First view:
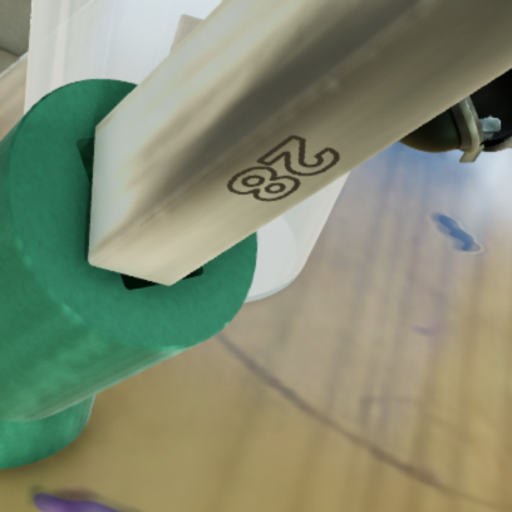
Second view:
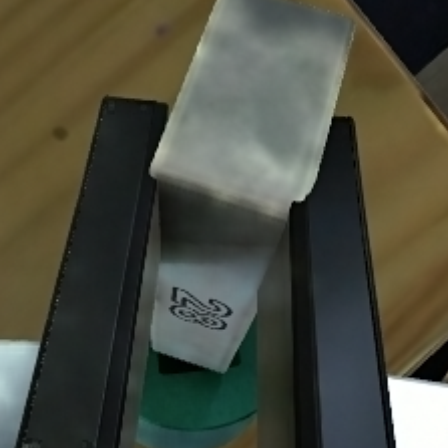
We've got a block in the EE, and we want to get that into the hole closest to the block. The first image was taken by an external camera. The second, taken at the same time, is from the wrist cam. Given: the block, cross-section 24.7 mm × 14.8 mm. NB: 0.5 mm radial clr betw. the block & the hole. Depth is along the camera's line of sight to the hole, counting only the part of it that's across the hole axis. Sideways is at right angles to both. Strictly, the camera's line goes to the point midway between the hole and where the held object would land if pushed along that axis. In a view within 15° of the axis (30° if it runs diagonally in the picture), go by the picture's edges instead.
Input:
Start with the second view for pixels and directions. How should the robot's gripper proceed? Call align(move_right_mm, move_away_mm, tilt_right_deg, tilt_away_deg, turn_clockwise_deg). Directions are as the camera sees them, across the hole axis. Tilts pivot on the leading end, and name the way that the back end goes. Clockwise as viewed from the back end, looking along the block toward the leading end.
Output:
align(-2.6, -0.7, -1, 1, -24)
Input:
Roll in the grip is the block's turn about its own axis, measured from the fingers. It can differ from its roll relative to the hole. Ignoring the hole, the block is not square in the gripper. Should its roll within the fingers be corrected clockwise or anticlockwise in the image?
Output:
Anticlockwise
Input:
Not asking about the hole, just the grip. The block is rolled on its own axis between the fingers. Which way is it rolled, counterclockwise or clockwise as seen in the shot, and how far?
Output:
Clockwise, 12.5°
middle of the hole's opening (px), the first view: (140, 207)
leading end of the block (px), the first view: (131, 205)
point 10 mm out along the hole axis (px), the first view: (174, 182)
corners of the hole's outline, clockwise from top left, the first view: (74, 139), (153, 131), (205, 274), (126, 291)
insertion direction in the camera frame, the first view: [-0.48, 0.33, 0.81]
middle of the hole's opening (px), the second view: (193, 305)
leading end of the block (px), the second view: (206, 301)
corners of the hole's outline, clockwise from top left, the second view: (148, 248), (223, 241), (241, 366), (159, 375)
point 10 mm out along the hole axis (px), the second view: (195, 289)
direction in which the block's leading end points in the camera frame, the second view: [-0.07, 0.46, 0.89]
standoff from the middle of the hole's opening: 0.0014 m
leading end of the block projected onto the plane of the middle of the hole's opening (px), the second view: (206, 304)
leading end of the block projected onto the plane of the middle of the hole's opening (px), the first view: (127, 209)
